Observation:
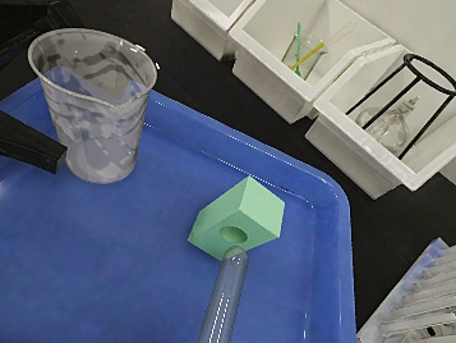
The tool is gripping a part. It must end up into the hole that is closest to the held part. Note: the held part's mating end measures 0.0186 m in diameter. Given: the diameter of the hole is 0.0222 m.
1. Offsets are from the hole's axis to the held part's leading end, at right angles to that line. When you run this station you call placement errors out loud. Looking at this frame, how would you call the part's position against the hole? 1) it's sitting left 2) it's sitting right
2
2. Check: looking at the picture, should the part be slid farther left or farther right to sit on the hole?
Farther left
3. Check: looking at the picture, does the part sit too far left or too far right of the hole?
Too far right
